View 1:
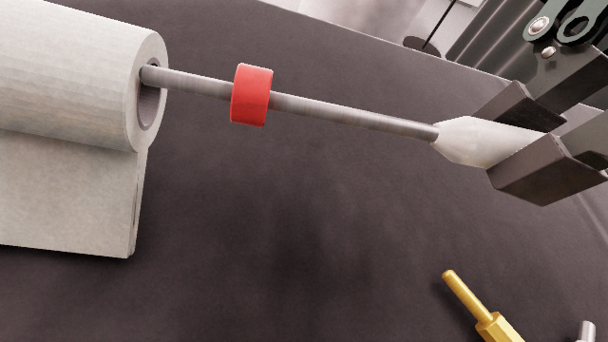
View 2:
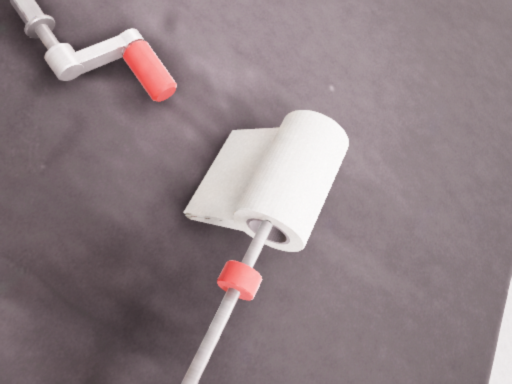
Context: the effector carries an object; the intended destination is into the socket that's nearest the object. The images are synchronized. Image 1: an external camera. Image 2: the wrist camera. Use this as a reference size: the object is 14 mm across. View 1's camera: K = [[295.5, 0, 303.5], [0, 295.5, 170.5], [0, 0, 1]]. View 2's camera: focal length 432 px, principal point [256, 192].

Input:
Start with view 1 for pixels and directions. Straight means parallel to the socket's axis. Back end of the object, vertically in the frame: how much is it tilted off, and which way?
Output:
2°, up
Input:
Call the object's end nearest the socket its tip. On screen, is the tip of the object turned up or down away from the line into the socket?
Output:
down
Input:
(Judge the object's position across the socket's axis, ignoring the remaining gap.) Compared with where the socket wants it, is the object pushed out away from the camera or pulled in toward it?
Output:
Pulled in
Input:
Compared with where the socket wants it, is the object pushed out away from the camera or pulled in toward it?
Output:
Pulled in
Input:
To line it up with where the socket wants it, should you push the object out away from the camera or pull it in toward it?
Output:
Push out
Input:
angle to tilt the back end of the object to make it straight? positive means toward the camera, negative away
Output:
-2°
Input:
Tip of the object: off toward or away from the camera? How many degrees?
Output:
Away, 2°
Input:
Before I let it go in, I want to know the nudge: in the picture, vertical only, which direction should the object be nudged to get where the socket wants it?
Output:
Down
